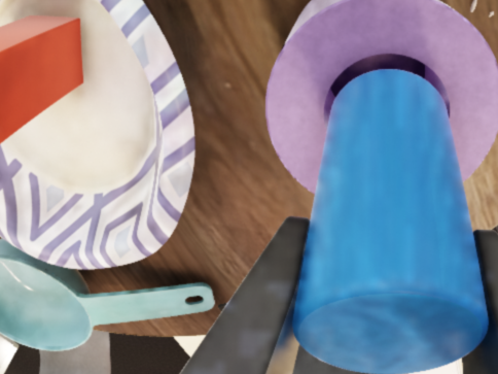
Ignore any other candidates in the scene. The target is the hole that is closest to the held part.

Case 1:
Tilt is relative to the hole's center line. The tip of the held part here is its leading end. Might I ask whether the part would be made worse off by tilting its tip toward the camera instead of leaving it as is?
Yes
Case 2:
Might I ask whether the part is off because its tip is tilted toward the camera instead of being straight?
Yes
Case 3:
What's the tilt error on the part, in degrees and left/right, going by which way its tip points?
7° right
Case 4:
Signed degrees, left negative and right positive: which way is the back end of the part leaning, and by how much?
-7°
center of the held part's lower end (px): [388, 119]
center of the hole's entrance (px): [387, 115]
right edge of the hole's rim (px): [449, 99]
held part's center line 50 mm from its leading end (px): [392, 288]
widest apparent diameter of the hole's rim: 126 px
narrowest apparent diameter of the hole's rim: 115 px
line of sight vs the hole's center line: 24°
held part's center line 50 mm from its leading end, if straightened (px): [422, 253]
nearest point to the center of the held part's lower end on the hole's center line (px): [389, 121]
